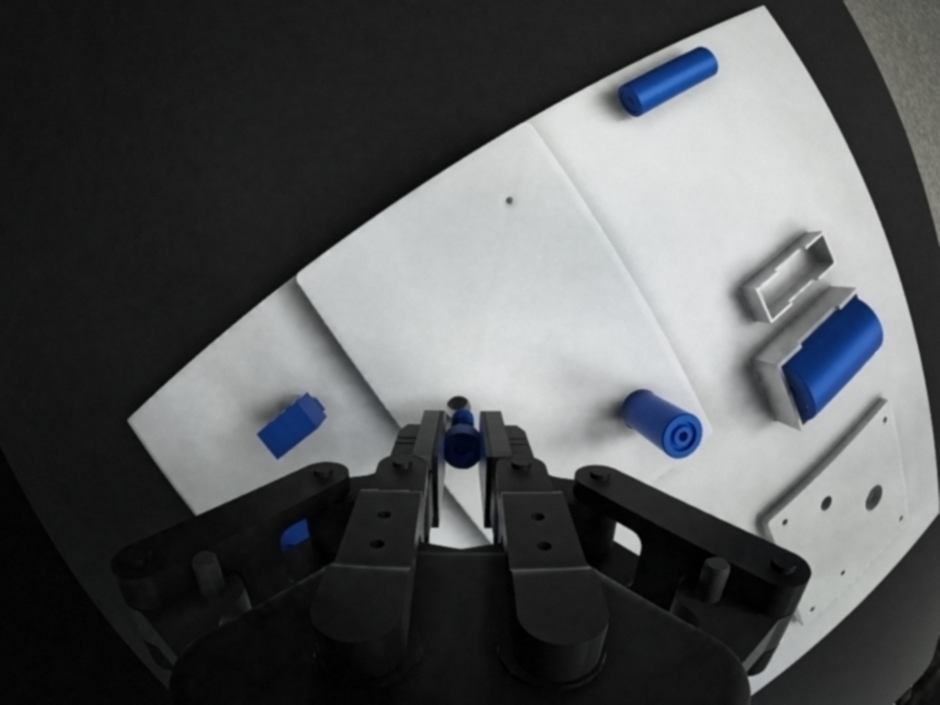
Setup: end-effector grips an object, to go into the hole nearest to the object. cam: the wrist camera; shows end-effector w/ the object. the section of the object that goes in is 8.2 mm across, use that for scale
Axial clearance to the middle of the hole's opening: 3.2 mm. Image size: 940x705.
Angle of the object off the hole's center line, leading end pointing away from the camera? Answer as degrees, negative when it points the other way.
-4
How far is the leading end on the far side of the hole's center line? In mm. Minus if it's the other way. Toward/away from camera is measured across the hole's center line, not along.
3.8
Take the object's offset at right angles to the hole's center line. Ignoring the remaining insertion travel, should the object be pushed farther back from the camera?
No.
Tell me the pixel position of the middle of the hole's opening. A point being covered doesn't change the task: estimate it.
(458,408)
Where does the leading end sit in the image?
(462,419)
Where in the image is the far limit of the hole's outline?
(460,419)
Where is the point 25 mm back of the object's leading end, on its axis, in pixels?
(462,447)
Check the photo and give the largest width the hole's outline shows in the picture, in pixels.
24 px
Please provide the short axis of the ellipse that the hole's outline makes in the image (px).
23 px
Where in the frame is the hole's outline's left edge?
(446,410)
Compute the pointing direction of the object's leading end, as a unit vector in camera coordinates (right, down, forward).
[-0.01, -0.22, 0.98]
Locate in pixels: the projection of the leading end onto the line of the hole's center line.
(458,410)
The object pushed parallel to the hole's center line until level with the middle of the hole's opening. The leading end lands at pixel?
(462,417)
